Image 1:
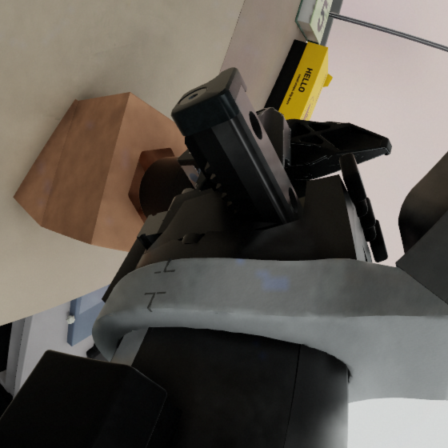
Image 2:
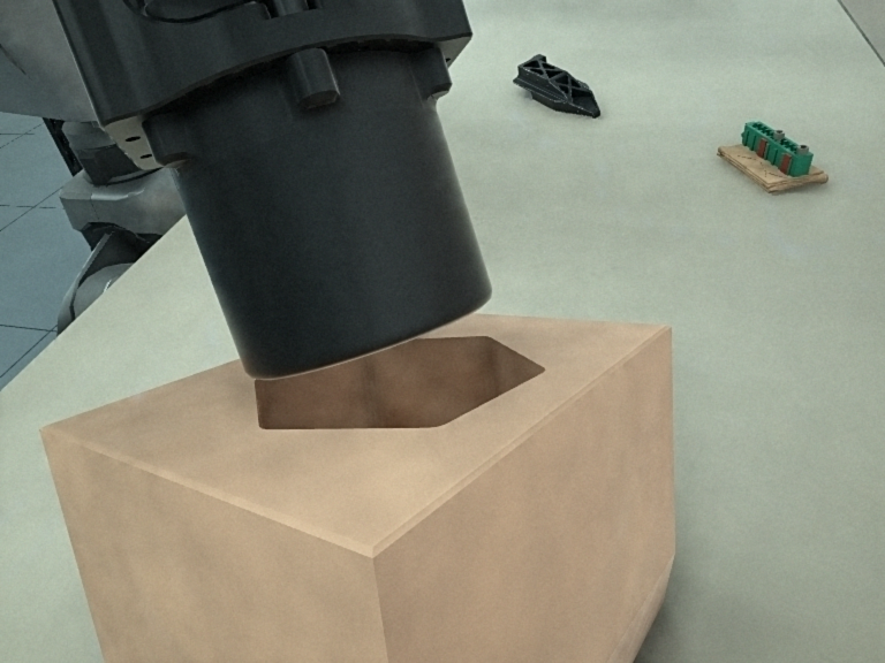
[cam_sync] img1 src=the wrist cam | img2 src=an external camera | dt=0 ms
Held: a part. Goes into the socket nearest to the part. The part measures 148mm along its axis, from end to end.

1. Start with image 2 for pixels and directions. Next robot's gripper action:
Swing the part's back end 11 degrees to the right and 8 degrees toward the viewer, pivoting on its leading end. Shift the part 2.7 mm to the right and 2.4 mm away from the viewer. Then push it straight in.
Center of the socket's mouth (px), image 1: (159, 187)
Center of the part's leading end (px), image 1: (168, 193)
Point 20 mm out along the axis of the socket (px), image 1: (183, 189)
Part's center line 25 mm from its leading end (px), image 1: (193, 194)
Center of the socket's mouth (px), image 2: (392, 374)
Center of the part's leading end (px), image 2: (374, 337)
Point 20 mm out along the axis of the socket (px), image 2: (380, 277)
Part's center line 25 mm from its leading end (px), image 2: (331, 212)
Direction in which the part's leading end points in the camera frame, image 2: [0.31, 0.94, 0.13]
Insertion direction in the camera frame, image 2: [0.10, 0.96, 0.25]
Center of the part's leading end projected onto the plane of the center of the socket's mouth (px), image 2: (380, 380)
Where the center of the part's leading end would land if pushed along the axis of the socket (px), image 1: (158, 192)
